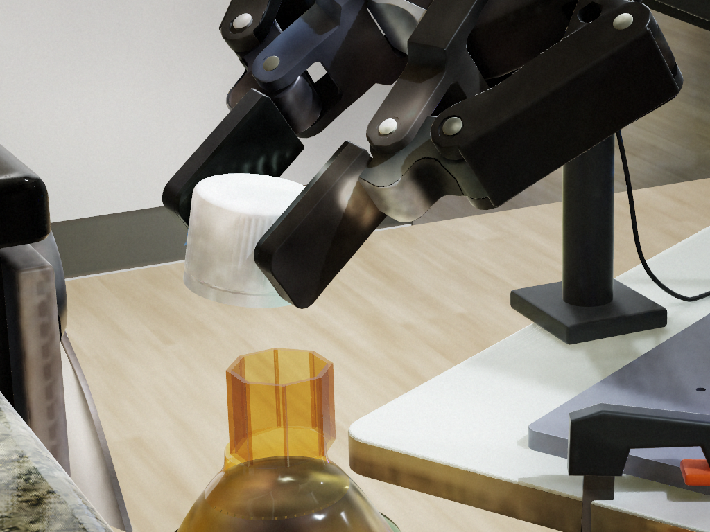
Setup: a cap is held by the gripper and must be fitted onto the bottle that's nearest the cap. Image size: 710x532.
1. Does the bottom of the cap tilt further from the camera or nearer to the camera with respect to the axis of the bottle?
further
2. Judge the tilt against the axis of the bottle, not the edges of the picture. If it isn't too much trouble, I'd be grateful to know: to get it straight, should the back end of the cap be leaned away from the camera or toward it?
Away
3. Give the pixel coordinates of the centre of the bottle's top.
(279, 366)
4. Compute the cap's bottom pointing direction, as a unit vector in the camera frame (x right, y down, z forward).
[-0.11, 0.93, 0.34]
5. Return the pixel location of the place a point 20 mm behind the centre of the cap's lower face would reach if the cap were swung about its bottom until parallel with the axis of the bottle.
(243, 207)
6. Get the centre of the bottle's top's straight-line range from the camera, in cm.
53.7 cm
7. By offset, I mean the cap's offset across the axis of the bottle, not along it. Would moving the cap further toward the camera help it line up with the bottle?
Yes
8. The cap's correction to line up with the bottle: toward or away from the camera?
Toward
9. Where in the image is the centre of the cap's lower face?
(246, 284)
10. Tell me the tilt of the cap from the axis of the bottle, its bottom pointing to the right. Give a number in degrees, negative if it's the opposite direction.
-8
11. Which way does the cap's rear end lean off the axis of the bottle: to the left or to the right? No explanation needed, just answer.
right
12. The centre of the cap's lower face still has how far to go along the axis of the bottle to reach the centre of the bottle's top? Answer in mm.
21.4 mm
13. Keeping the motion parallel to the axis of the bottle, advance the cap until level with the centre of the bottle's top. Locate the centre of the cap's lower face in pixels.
(250, 365)
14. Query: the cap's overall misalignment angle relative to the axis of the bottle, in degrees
8 degrees
